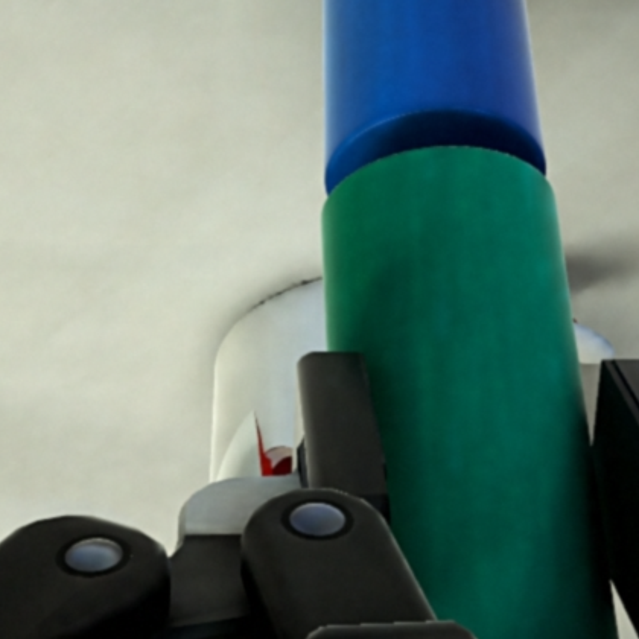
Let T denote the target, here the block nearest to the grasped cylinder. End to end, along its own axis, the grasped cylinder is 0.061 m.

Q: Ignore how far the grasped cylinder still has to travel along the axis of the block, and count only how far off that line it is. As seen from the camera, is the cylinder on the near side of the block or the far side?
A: near

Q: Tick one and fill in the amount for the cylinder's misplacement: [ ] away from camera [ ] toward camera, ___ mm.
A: Toward camera, 6 mm

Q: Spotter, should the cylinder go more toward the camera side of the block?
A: No

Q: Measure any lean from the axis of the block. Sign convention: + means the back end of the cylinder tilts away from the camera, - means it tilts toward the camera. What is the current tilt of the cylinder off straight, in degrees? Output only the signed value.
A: +5.7

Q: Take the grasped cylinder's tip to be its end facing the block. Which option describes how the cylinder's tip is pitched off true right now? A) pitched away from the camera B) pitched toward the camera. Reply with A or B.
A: B

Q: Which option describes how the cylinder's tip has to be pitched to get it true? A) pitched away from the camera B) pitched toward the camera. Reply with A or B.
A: A
